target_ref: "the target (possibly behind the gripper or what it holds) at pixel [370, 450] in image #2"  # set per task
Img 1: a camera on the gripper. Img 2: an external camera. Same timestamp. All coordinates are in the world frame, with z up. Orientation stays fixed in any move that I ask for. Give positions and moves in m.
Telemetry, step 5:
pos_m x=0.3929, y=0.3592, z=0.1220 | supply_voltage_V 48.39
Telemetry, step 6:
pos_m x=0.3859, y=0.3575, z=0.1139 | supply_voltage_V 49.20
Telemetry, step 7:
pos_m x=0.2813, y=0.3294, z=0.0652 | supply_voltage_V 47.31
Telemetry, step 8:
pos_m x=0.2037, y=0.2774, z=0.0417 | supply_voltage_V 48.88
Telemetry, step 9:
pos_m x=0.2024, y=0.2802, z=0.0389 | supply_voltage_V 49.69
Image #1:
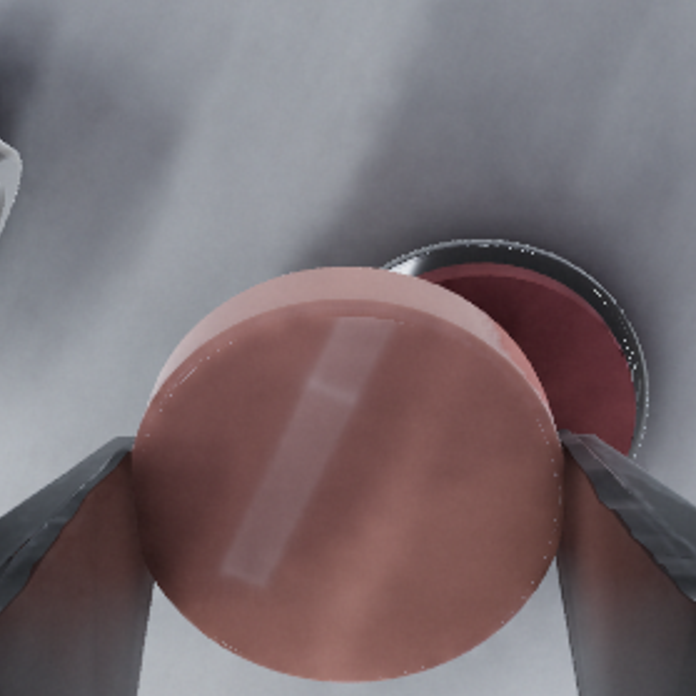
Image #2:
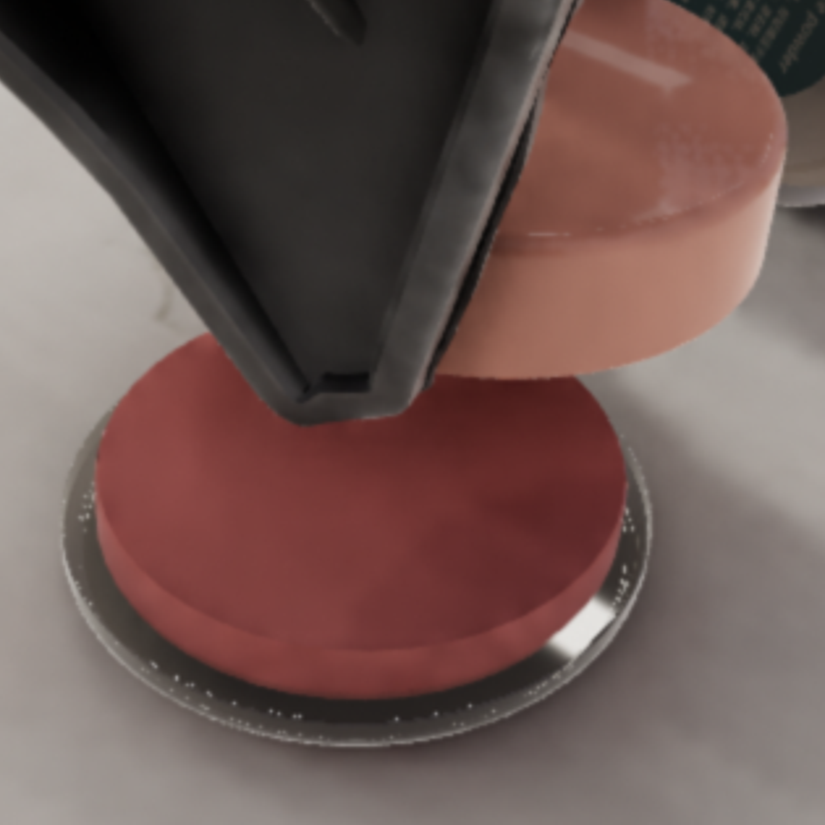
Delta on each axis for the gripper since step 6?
x=-0.1835, y=-0.0773, z=-0.0750
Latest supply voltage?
49.69 V
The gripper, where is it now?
x=0.2024, y=0.2802, z=0.0389
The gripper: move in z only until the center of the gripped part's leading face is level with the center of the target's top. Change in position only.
x=0.0000, y=0.0000, z=-0.0177
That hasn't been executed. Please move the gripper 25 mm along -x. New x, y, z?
x=0.1774, y=0.2802, z=0.0389
